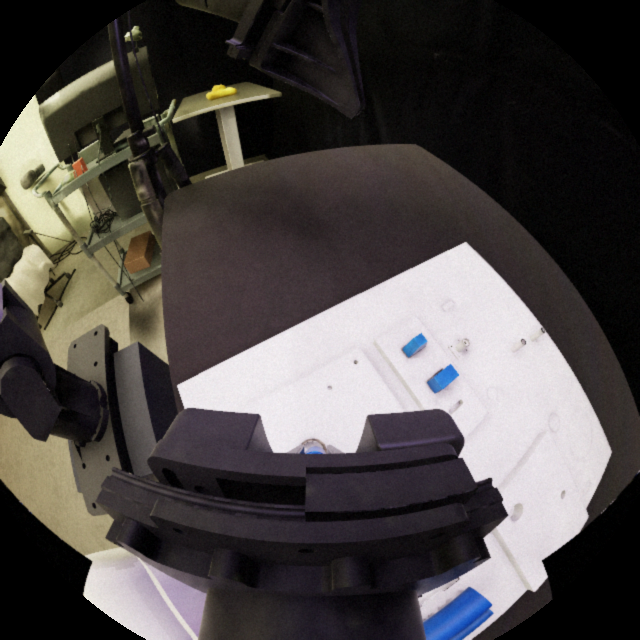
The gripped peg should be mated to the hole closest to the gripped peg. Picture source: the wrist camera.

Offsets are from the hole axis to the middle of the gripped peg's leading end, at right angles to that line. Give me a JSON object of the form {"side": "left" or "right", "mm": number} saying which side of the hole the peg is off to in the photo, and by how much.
{"side": "right", "mm": 2.2}
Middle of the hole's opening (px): [312, 452]
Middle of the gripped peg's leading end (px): [315, 456]
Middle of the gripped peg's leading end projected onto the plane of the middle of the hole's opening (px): [315, 456]
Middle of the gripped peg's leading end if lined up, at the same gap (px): [312, 452]
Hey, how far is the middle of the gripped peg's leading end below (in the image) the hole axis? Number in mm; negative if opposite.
3.1
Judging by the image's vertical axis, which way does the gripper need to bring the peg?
Up
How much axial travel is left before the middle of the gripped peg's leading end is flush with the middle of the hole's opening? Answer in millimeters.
Unclear when looking along the axis: probably 0 to 10 mm. A look from the side would help.
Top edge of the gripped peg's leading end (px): [315, 446]
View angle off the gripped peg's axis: 6°
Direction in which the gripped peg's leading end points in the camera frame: [-0.01, 0.43, 0.90]
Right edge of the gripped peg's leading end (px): [326, 456]
